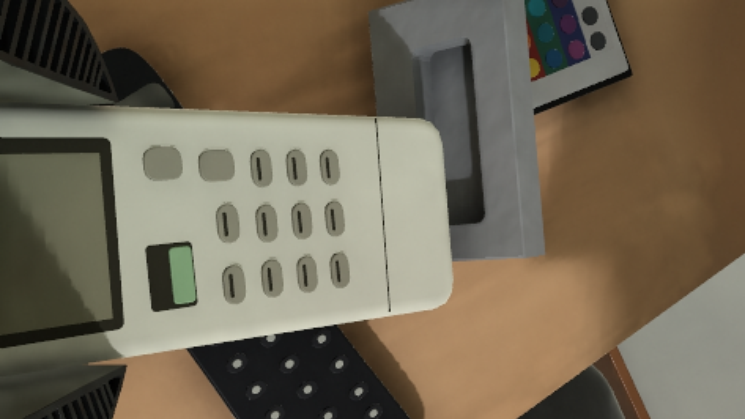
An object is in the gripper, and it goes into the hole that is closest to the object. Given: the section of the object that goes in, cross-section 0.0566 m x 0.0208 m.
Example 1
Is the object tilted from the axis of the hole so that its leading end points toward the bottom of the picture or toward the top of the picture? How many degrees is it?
up, 1 deg
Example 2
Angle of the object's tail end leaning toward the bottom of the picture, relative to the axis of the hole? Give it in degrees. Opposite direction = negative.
+1
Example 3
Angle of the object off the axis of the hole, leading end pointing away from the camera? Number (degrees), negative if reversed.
-13
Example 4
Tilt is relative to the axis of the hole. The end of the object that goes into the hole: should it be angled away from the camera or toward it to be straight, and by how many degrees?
Away from the camera, 13°
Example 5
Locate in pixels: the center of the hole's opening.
(447,133)
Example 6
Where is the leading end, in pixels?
(429,213)
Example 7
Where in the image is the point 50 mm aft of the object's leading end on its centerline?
(291,222)
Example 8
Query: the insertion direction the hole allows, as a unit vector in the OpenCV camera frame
[0.59, -0.05, 0.81]
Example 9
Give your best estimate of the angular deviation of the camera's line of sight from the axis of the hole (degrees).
33 deg
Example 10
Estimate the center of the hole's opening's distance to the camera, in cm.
25.7 cm
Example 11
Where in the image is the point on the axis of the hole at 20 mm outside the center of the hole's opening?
(410,131)
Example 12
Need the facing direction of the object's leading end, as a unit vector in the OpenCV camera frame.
[0.76, -0.06, 0.64]
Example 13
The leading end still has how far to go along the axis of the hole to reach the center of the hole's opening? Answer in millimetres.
10.7 mm
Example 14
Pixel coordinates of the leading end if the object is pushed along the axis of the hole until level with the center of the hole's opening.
(448,212)
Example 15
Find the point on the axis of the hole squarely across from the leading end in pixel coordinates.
(428,132)
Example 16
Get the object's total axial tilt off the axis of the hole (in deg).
14 deg
